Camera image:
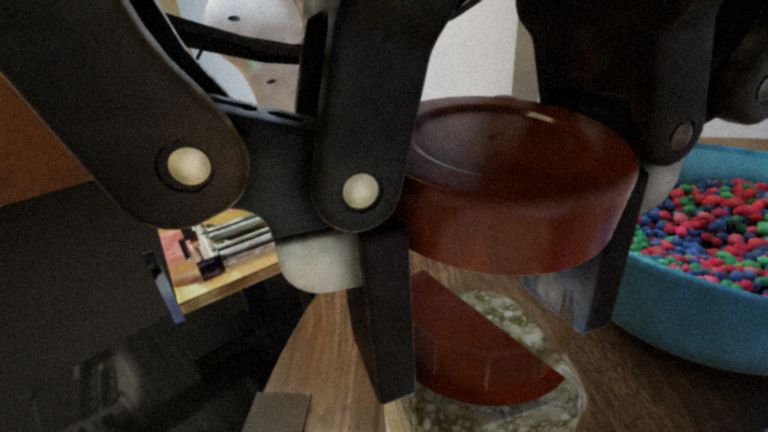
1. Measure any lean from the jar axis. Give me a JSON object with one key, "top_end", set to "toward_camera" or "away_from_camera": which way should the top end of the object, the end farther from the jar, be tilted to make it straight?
{"top_end": "away_from_camera"}
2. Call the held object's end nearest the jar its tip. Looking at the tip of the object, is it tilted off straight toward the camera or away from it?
Away
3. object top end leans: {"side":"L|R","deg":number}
{"side":"R","deg":5}
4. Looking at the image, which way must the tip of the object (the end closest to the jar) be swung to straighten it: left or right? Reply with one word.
right
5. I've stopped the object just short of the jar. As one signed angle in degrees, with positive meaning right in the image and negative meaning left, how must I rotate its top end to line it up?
-5°
